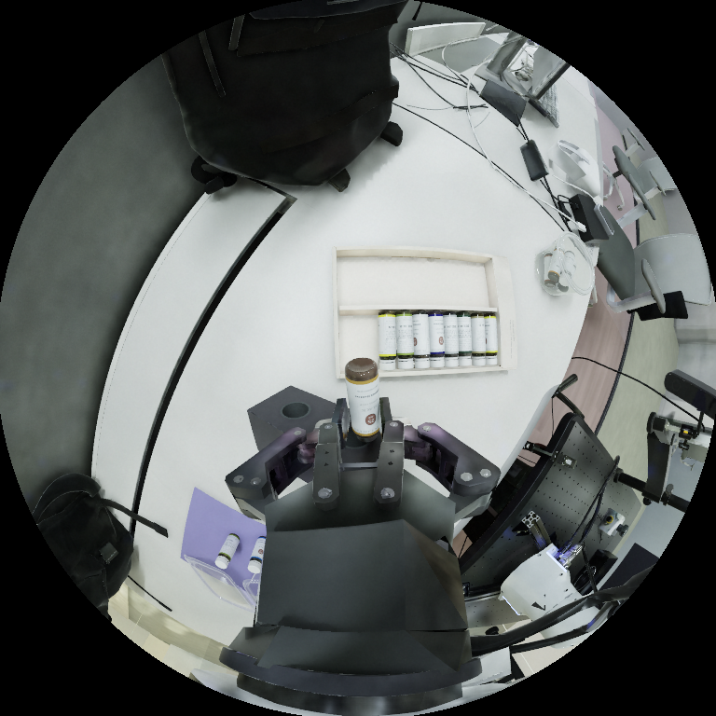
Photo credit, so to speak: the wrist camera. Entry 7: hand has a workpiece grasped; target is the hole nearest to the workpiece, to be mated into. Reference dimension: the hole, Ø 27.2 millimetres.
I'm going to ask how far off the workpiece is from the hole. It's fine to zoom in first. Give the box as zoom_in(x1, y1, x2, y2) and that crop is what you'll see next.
zoom_in(300, 330, 440, 470)
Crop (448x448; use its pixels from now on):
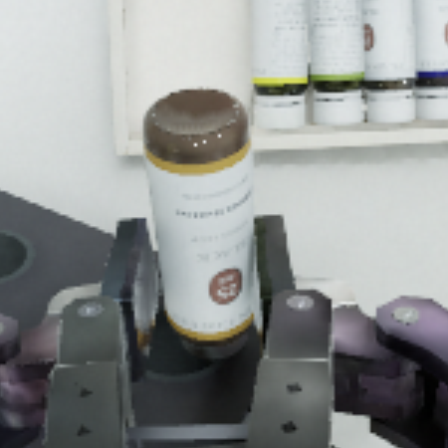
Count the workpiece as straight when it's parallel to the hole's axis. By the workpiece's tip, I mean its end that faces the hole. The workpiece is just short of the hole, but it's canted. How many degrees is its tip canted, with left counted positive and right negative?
-5.1°
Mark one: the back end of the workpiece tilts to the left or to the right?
left
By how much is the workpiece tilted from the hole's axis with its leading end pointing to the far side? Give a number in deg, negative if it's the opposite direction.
+8.1
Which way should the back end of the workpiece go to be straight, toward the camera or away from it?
Away from the camera, by 8.1°.
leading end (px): [213, 334]
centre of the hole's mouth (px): [173, 341]
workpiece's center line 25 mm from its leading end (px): [208, 268]
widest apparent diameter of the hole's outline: 100 px
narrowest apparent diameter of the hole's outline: 64 px
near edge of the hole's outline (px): [171, 375]
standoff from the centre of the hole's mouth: 2.2 mm
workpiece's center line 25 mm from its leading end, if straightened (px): [217, 259]
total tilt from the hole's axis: 9.6 deg
